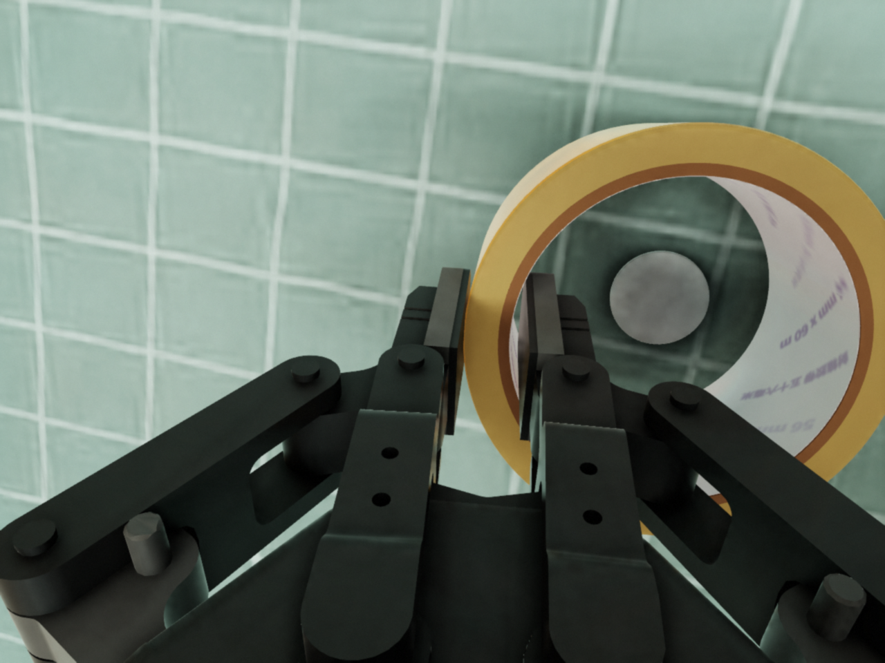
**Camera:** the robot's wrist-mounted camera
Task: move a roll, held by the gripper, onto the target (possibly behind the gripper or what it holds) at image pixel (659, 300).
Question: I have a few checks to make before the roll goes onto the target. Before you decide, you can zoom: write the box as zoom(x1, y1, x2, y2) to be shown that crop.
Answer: zoom(320, 0, 810, 490)
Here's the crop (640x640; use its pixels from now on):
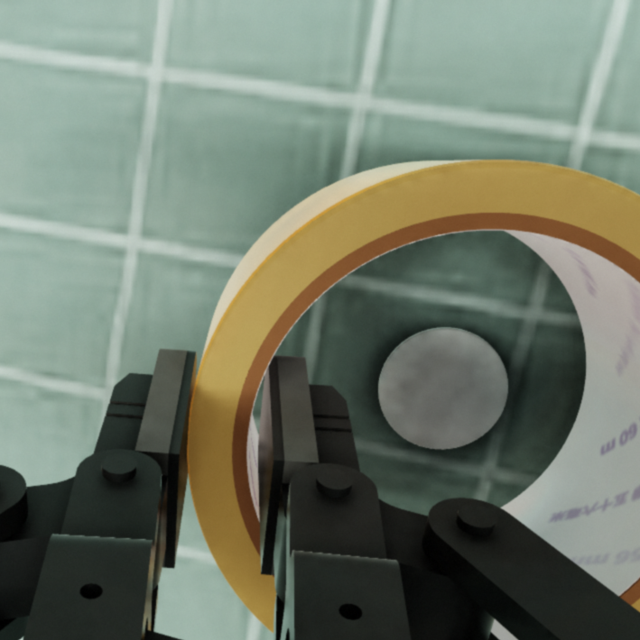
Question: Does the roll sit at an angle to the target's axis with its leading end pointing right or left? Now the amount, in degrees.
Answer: 6° left
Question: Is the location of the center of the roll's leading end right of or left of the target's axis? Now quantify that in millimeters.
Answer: 7 mm left
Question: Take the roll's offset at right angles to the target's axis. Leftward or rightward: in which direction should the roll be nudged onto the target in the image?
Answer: Rightward
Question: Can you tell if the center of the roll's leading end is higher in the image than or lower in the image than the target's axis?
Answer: higher
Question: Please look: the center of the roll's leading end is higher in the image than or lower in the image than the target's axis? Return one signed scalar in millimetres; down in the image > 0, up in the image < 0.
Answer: -3
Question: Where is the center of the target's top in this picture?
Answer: (443, 391)
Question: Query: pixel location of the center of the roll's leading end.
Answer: (413, 380)
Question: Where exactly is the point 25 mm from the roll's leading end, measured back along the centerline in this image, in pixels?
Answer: (435, 409)
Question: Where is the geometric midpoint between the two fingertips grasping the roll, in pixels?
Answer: (227, 417)
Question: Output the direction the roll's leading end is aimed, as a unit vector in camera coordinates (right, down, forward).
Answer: [0.10, -0.29, 0.95]
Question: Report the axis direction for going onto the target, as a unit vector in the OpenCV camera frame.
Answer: [0.20, -0.28, 0.94]
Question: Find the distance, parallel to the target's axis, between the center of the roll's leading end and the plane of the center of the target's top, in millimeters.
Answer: Can't tell exactly from nearly end-on: probably 0 to 22 mm. A look from the side would settle it.
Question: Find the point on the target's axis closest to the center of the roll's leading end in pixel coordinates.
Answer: (445, 396)
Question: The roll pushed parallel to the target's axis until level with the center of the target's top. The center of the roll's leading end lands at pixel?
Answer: (412, 376)
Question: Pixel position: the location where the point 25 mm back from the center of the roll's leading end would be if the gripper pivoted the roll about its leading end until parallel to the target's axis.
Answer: (422, 408)
